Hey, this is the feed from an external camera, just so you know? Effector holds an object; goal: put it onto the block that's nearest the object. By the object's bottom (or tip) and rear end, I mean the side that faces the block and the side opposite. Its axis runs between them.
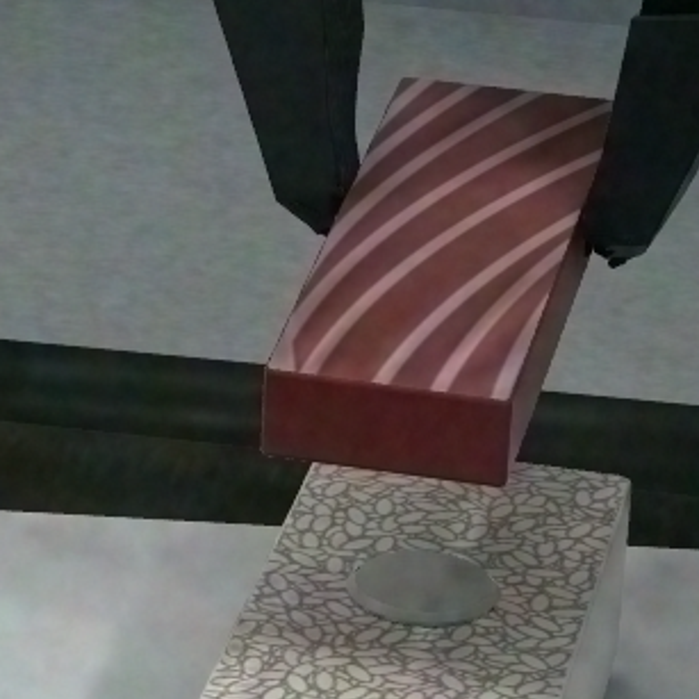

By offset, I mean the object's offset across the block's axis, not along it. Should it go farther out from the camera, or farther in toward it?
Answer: Farther in toward the camera, 9.6 mm.
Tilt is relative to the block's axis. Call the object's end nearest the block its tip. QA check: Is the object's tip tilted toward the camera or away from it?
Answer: The tip is tilted 2° away from the camera.
